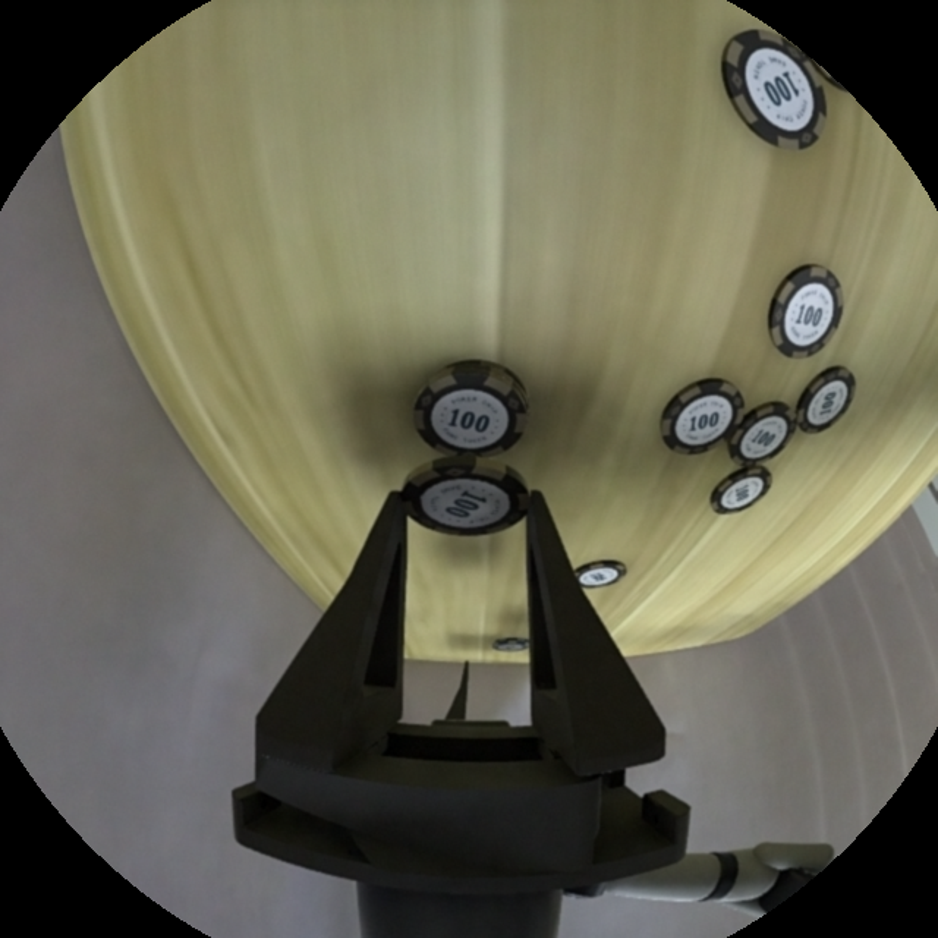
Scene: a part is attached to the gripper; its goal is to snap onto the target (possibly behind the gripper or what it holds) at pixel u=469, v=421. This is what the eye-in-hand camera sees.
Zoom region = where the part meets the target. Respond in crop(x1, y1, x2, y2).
crop(340, 350, 580, 590)
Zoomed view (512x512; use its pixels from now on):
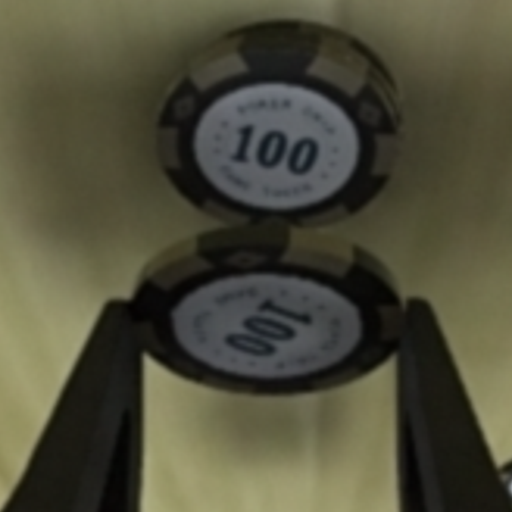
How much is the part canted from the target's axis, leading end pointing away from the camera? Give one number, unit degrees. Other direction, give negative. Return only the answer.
-3
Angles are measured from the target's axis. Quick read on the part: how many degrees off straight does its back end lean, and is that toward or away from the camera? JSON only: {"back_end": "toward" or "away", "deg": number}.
{"back_end": "away", "deg": 3}
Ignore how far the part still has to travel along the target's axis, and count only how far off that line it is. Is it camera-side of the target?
No.
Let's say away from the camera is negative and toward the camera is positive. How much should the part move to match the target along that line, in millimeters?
+6.2 mm
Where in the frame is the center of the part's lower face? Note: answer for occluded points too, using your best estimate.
(267, 312)
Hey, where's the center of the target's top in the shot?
(275, 151)
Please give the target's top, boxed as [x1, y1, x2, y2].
[157, 49, 398, 234]
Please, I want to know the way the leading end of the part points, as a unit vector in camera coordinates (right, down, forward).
[0.02, -0.79, 0.62]
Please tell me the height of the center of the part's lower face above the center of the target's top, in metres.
0.0286 m
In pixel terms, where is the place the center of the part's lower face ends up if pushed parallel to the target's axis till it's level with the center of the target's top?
(275, 178)
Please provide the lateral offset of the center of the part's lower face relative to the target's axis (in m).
0.0062 m
